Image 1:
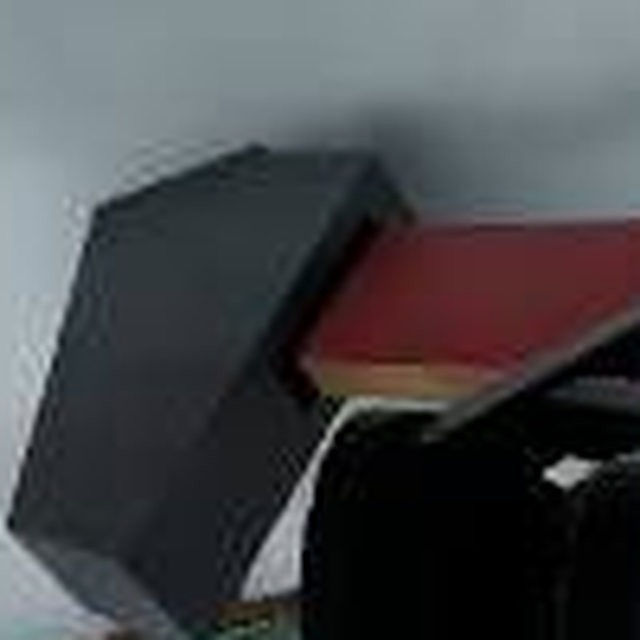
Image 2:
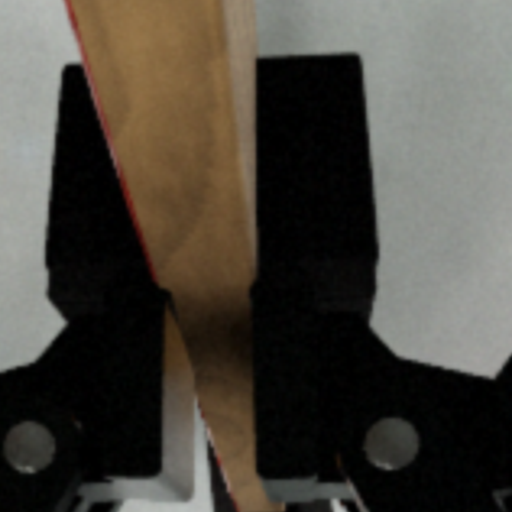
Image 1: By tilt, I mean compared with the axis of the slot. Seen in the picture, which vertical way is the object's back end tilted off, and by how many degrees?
Up, 3°

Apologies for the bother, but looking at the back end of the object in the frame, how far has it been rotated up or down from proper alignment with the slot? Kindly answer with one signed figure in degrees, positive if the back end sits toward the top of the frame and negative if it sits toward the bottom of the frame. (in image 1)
+3°

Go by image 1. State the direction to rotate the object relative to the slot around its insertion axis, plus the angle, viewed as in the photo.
counterclockwise, 6°
